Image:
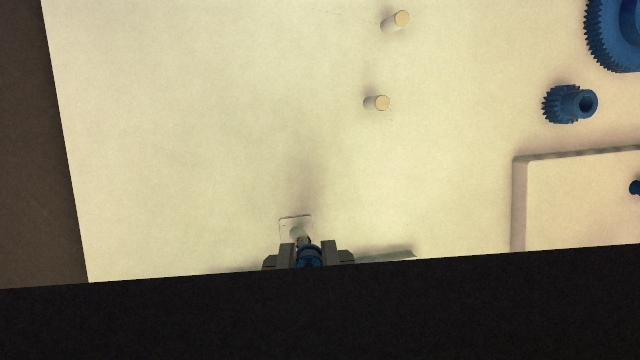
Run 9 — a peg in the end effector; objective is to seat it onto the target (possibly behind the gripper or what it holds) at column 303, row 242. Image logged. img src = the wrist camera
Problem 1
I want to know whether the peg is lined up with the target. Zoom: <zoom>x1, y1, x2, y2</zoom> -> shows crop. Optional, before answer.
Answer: <zoom>260, 200, 360, 300</zoom>
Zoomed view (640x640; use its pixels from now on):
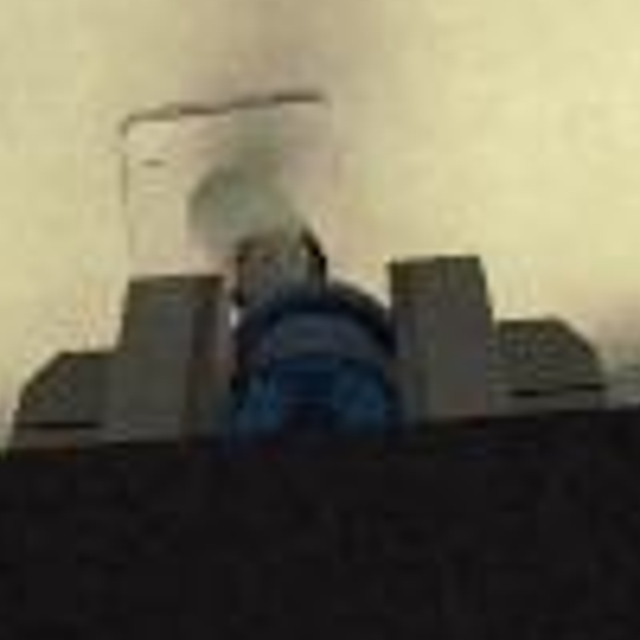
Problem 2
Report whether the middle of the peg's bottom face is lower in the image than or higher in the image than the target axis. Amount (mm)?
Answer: Lower, 6.2 mm
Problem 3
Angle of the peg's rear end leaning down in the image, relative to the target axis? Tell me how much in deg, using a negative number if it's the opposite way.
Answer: 1
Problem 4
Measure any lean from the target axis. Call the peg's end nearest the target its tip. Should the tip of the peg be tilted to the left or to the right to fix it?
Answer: The tip should be tilted to the left.
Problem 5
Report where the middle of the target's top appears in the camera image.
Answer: (277, 273)
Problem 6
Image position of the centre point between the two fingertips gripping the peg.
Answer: (314, 433)
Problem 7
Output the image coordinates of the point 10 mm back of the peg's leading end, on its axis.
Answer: (315, 415)
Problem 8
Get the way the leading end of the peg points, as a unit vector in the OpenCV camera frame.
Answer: [-0.02, -0.19, 0.98]
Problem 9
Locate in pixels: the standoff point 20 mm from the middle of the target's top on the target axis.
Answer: (336, 364)
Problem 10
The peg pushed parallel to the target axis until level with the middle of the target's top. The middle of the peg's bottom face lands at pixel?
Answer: (307, 349)
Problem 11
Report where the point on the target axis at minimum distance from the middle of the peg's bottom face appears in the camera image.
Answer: (285, 286)
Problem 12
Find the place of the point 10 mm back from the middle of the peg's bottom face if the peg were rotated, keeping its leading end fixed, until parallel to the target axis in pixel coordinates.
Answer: (347, 411)
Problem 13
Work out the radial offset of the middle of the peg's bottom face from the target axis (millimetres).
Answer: 6.6 mm
